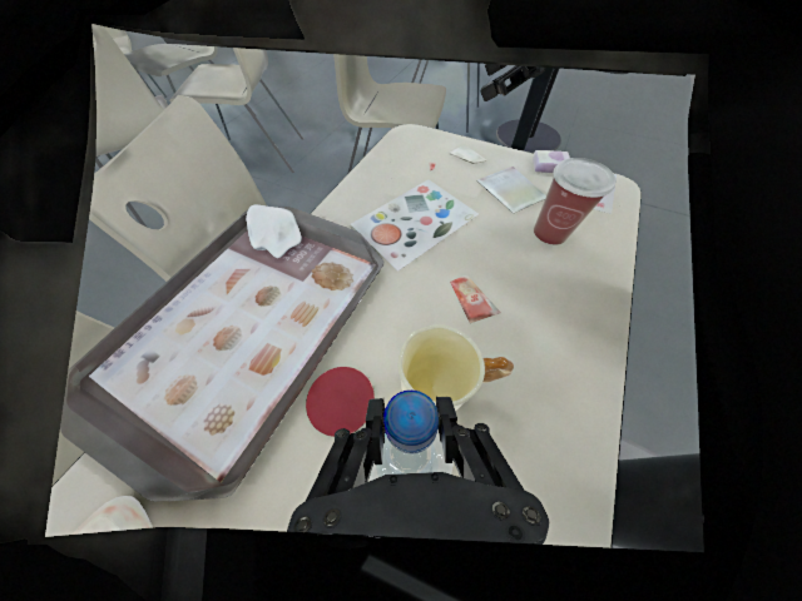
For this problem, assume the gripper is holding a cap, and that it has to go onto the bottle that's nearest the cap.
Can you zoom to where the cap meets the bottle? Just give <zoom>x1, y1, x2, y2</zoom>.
<zoom>330, 370, 490, 530</zoom>
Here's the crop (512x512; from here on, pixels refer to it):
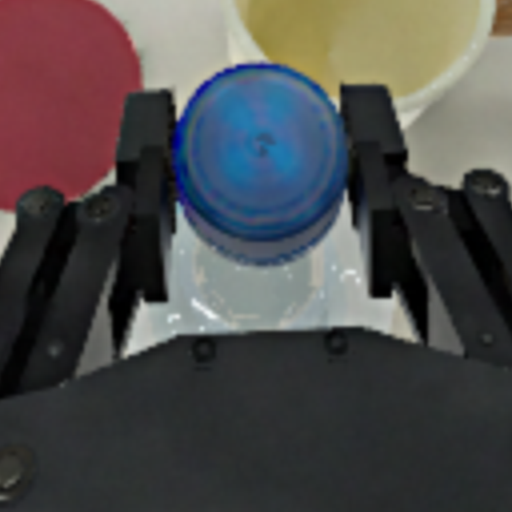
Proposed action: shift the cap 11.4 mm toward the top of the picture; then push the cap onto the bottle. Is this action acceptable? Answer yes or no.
No. That move goes the wrong way. Swing the cap's top 9.9° toward the bottom of the picture, pivoting on its bottom. Shift the cap 11.4 mm toward the bottom of the picture. Then push it straight on.
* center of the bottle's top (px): (259, 250)
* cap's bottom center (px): (260, 176)
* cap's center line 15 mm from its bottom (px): (260, 146)
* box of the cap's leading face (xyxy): [177, 94, 344, 269]
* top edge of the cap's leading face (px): (258, 94)
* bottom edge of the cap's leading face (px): (262, 269)
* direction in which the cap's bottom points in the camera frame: [0.02, 0.67, 0.75]
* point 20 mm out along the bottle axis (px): (262, 239)
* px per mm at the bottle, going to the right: 5.2
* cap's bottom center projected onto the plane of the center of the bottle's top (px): (258, 185)
